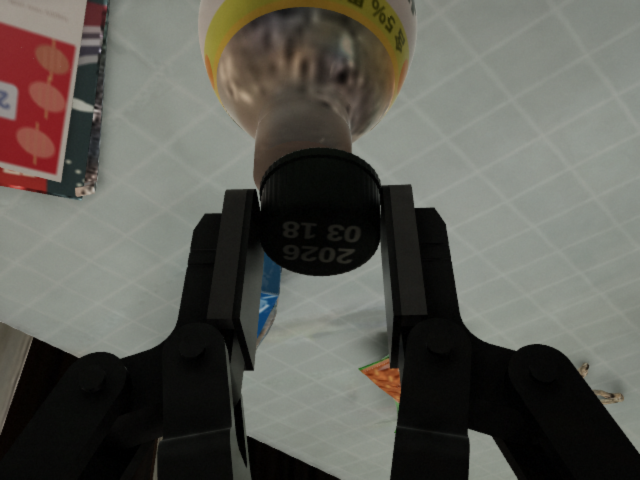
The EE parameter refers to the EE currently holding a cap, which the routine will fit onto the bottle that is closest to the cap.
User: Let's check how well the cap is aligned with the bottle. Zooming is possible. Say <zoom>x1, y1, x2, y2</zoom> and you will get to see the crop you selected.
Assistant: <zoom>190, 30, 450, 290</zoom>
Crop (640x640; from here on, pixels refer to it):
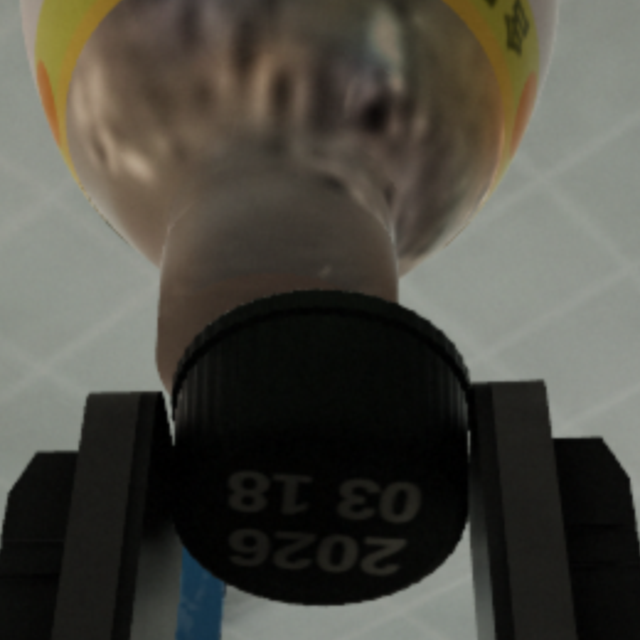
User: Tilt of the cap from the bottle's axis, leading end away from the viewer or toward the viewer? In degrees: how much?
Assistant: 0°
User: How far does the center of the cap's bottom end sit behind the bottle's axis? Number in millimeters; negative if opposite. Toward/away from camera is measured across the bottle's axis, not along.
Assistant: 0.8
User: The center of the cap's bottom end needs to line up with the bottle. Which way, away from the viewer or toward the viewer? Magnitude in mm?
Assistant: toward, 0.8 mm
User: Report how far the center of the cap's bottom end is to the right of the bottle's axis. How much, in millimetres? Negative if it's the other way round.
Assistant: 4.8
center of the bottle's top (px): (276, 362)
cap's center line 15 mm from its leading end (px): (320, 511)
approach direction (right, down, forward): [0.01, -0.78, 0.63]
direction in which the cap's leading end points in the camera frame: [0.01, -0.78, 0.63]
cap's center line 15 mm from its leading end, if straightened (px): (321, 510)
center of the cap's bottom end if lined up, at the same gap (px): (275, 390)
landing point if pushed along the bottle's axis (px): (322, 369)
